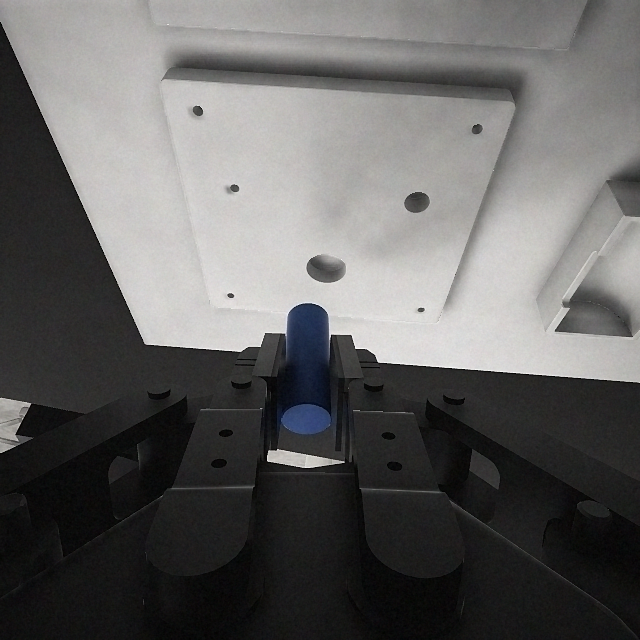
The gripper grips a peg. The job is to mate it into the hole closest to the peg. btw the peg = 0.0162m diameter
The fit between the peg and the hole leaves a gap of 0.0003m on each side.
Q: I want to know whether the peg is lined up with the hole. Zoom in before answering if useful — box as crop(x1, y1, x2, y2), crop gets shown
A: crop(150, 180, 450, 480)
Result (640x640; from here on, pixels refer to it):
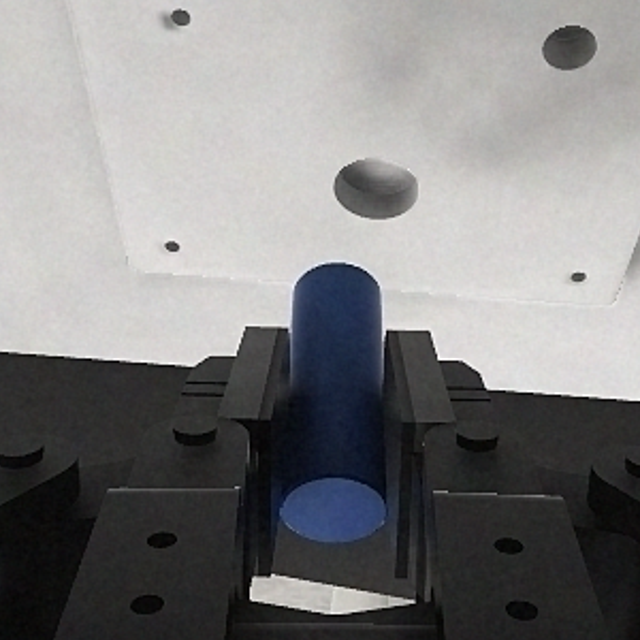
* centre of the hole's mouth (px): (376, 190)
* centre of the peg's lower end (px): (337, 295)
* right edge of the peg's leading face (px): (381, 298)
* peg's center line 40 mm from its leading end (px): (334, 464)
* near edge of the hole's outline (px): (379, 159)
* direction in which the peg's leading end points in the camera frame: [-0.01, -0.65, 0.76]
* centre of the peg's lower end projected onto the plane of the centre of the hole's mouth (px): (350, 182)
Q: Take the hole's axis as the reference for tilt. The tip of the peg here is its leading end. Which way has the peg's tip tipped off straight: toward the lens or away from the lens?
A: Away from the lens, by 11°.
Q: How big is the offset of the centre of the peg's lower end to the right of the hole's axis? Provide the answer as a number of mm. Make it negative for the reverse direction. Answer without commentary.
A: -5.5
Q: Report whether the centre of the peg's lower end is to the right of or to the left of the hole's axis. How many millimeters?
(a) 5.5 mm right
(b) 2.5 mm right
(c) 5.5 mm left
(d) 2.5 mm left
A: c
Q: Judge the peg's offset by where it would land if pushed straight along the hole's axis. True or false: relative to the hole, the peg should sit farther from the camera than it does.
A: True
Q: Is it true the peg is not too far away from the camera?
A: Yes
